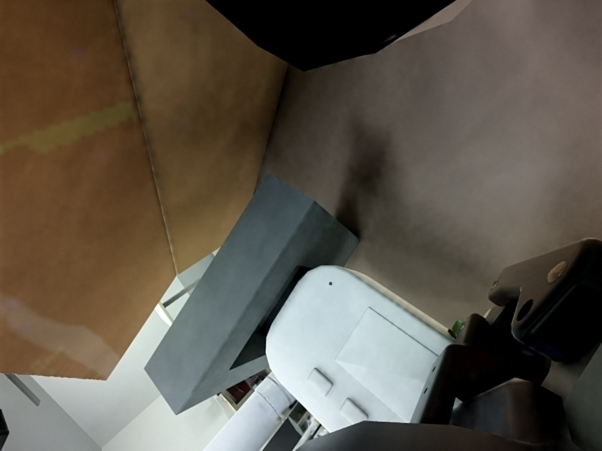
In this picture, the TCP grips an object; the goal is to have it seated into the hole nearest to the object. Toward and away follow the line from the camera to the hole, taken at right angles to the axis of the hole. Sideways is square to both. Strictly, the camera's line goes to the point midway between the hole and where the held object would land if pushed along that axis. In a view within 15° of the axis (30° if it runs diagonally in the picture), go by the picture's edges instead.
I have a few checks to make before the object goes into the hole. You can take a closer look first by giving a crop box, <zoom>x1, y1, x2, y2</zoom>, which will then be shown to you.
<zoom>140, 90, 480, 430</zoom>
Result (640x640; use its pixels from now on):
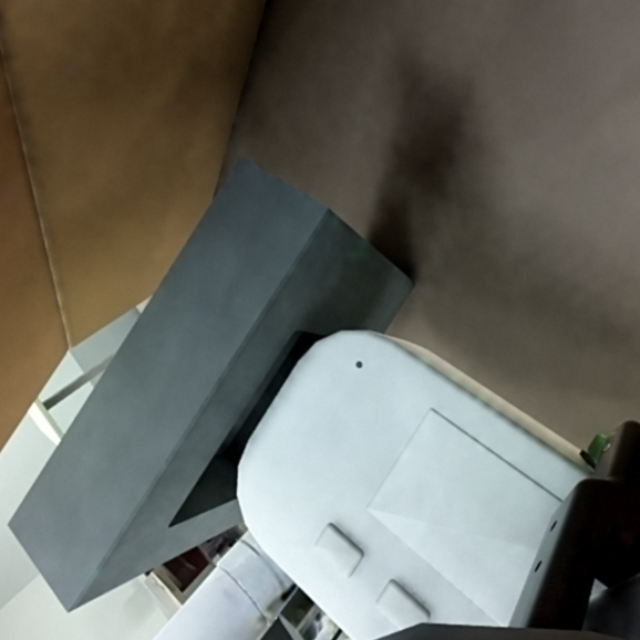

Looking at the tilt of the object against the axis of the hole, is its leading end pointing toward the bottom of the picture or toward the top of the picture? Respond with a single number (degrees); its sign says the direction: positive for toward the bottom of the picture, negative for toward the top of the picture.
0.8

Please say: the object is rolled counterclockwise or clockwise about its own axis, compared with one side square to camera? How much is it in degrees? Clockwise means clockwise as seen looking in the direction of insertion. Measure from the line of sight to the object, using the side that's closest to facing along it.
counterclockwise, 14.9°

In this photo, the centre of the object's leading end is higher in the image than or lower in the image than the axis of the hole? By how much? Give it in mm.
higher, 14.0 mm

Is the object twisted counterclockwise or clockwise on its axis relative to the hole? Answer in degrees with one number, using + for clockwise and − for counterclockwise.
-0.1

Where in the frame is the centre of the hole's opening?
(275, 421)

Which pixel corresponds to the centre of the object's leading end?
(308, 396)

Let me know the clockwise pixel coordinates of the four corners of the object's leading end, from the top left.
(309, 339), (365, 348), (308, 438), (233, 461)

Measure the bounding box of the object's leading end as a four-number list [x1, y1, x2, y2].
[233, 339, 365, 461]

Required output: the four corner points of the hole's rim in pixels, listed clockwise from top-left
(295, 329), (356, 341), (260, 488), (166, 529)

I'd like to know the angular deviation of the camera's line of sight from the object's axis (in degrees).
73.7°

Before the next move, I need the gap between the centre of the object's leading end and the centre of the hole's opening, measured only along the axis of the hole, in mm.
5.2 mm

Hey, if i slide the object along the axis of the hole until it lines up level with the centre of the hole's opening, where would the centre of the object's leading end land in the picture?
(297, 387)

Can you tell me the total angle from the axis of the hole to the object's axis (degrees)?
0.8°
